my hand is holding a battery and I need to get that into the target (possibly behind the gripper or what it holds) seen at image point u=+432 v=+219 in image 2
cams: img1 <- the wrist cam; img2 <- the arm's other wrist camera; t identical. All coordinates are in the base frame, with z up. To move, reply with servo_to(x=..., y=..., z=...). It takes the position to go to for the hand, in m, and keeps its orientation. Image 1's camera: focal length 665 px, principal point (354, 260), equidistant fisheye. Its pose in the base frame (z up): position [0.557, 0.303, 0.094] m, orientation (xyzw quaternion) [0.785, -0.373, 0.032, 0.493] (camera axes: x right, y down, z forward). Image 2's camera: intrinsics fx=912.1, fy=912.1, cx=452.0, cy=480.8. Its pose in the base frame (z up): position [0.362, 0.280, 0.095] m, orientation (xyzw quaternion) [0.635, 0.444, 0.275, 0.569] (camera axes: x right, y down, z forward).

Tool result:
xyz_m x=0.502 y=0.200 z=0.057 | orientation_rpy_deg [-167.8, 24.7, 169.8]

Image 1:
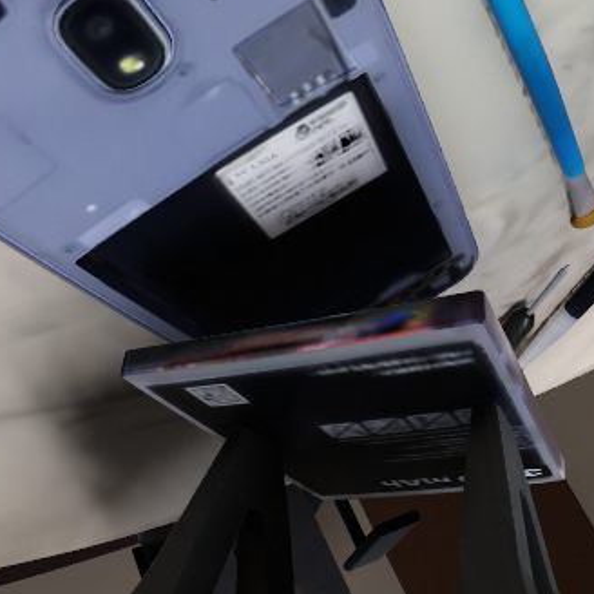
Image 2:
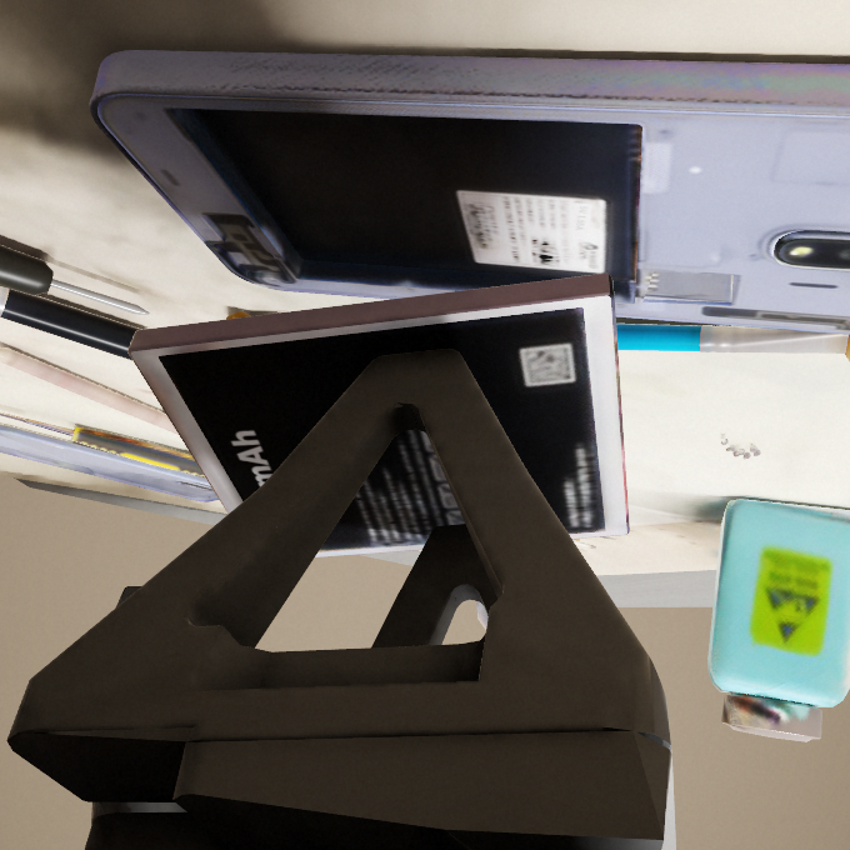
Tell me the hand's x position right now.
0.502 m
